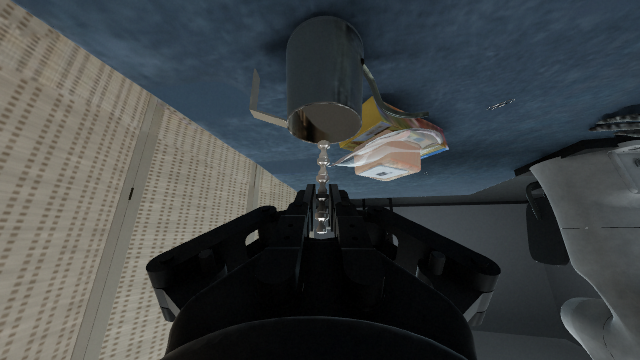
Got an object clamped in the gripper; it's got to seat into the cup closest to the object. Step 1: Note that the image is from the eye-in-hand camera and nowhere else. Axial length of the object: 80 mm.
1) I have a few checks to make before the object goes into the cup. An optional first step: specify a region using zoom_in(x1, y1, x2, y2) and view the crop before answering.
zoom_in(280, 60, 420, 200)
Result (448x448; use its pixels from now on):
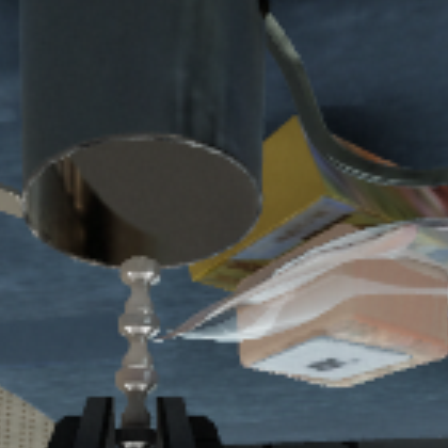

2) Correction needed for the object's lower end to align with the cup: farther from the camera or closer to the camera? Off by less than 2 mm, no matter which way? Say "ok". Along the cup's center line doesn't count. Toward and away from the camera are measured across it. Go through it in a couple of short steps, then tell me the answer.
Leading end at [140, 265], cup at [141, 215]
Gap along the axis ≈ 9.2 mm
Pushed straight in, it lands at [140, 236]
Its miss has a component of 20.6 px farther from the camera
Scale that way ≈ 1.86 px/mm
Offset = 20.6 / 1.86 = 11.1 mm
Answer: Closer

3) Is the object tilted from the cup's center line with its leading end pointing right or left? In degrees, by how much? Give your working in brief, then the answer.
Leading end at [140, 265]
50 mm back along its center line: [136, 436]
If it were straight, that would be at [141, 436]
The difference has a component of 4.9 px left
At about 3.78 px/mm, that's 4.9 / 3.78 = 1.3 mm
Its rear end leans asin(1.3 / 50) = 1° that way, so its leading end points right
Answer: 1° right
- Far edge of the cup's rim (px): [141, 268]
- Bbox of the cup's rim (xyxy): [26, 140, 258, 268]
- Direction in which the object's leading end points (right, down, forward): [0.03, -0.96, 0.27]
